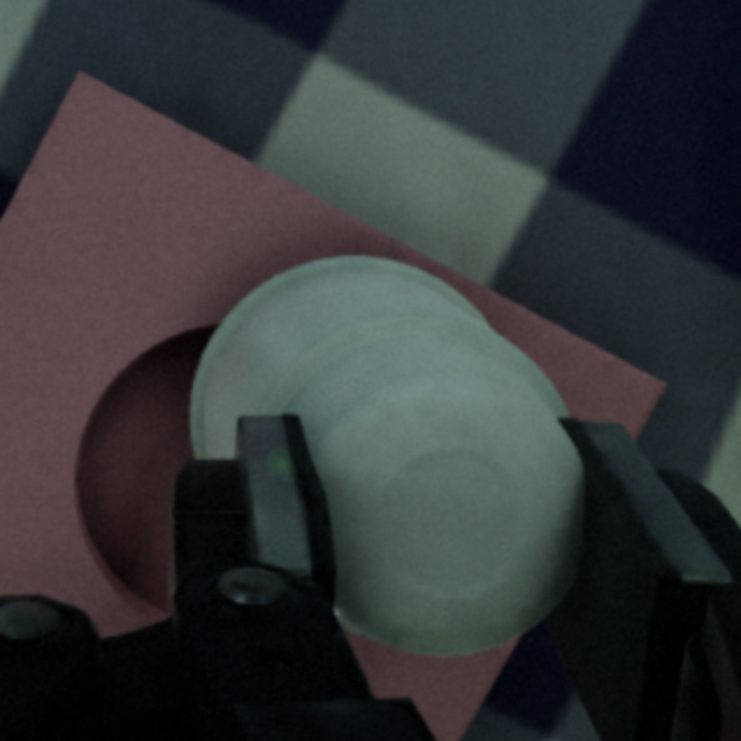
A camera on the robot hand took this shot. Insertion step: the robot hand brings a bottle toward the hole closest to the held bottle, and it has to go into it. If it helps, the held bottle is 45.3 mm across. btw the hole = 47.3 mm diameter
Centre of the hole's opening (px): [237, 485]
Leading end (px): [349, 415]
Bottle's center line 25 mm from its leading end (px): [377, 444]
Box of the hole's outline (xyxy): [74, 323, 402, 645]
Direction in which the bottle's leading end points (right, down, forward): [0.07, -0.12, 0.99]
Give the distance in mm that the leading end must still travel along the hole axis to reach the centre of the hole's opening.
Unclear from nearly end-on: probably 0 to 16 mm. A side view would settle it.
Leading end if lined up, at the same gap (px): [238, 489]
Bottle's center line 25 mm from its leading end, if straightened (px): [377, 437]
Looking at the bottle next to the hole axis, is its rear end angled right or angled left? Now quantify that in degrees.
0°
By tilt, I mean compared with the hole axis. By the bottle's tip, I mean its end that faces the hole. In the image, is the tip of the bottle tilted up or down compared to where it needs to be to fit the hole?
up
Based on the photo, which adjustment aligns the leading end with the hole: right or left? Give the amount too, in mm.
Left, 15.5 mm
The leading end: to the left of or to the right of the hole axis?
Right
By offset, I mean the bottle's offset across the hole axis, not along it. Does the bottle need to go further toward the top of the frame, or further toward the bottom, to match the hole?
Further toward the bottom
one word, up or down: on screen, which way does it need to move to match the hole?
down
